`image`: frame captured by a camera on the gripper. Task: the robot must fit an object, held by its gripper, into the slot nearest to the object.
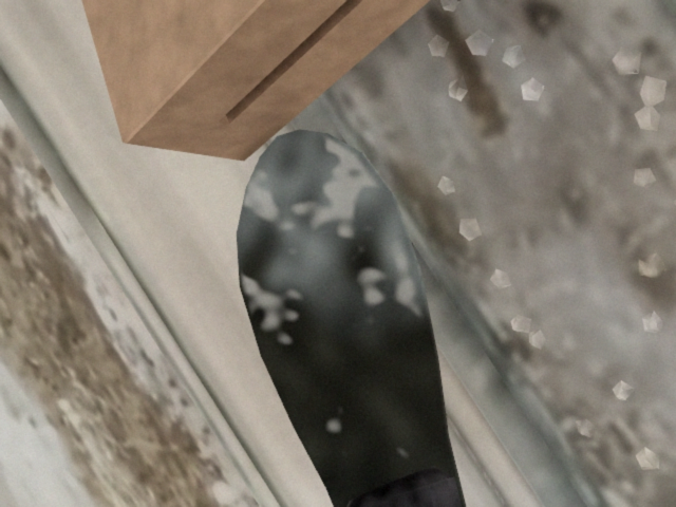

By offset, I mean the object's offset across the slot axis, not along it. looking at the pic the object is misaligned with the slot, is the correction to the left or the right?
to the right
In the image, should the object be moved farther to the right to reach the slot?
Yes
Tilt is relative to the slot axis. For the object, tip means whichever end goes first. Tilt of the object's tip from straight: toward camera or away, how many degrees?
Away, 5.2°
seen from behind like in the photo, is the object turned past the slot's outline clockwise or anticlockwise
clockwise
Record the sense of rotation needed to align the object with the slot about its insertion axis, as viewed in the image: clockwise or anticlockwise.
anticlockwise
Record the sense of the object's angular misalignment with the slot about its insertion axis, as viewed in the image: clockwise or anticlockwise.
clockwise
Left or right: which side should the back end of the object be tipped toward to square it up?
Right
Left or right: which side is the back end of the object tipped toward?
Left
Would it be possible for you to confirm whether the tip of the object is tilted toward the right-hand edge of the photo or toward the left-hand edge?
It is tilted toward the right-hand edge.
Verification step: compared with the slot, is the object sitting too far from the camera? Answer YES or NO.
YES
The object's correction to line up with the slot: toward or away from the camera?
Toward
